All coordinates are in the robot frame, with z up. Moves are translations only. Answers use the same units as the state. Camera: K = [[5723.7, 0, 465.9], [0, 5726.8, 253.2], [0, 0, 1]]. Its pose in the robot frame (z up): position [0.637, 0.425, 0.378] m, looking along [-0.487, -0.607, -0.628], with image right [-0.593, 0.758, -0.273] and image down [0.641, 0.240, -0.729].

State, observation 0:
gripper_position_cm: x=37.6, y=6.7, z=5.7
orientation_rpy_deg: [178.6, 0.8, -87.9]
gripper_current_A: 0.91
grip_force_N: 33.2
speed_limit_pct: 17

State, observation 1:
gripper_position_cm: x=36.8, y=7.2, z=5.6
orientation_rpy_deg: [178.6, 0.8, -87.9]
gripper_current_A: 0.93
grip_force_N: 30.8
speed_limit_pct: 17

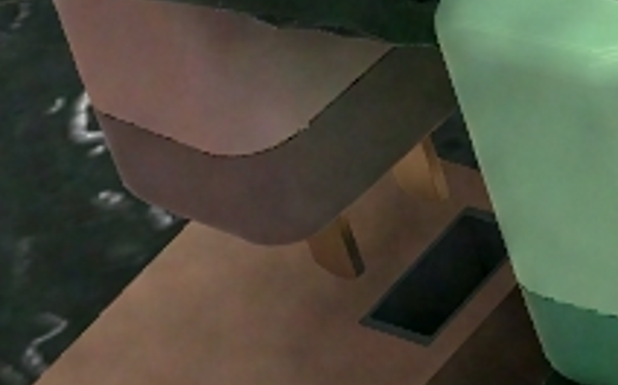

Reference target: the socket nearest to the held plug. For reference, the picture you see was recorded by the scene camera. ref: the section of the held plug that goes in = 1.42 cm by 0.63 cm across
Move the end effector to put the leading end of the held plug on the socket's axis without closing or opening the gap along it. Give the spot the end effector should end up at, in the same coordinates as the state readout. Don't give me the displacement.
x=36.8, y=7.9, z=5.6

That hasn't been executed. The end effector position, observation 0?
x=37.6, y=6.7, z=5.7
